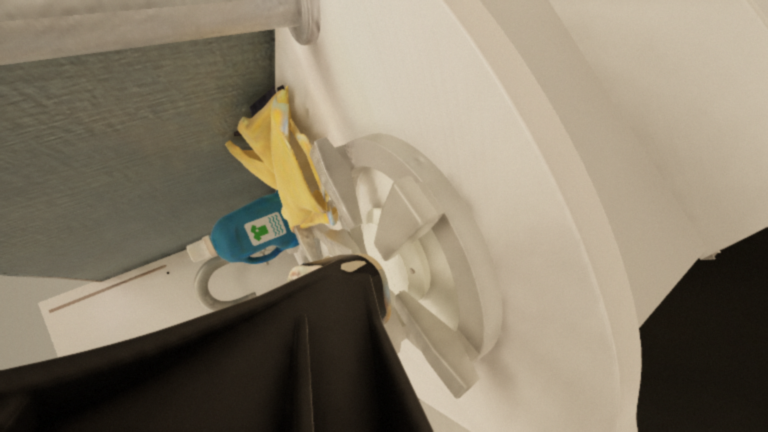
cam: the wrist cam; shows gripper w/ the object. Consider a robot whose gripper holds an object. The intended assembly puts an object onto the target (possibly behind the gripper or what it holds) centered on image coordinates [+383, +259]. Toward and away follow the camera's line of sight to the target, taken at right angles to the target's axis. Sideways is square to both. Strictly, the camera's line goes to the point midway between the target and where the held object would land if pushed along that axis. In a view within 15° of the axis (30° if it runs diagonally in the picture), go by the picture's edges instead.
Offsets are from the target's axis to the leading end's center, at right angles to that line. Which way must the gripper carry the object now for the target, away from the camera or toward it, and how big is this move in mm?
Away from the camera, 29.1 mm.
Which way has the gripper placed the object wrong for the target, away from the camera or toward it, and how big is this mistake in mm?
Toward the camera, 29.1 mm.
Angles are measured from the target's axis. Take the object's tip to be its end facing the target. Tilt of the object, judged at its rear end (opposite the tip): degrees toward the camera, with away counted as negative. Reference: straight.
28°
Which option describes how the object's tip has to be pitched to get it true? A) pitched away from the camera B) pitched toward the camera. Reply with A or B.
B
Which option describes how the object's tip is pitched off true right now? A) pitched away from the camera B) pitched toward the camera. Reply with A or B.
A
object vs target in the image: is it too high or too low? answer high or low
low
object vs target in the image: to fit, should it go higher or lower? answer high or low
high
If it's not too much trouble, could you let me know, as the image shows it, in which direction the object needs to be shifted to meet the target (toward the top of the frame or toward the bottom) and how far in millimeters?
Toward the top of the frame, 7.3 mm
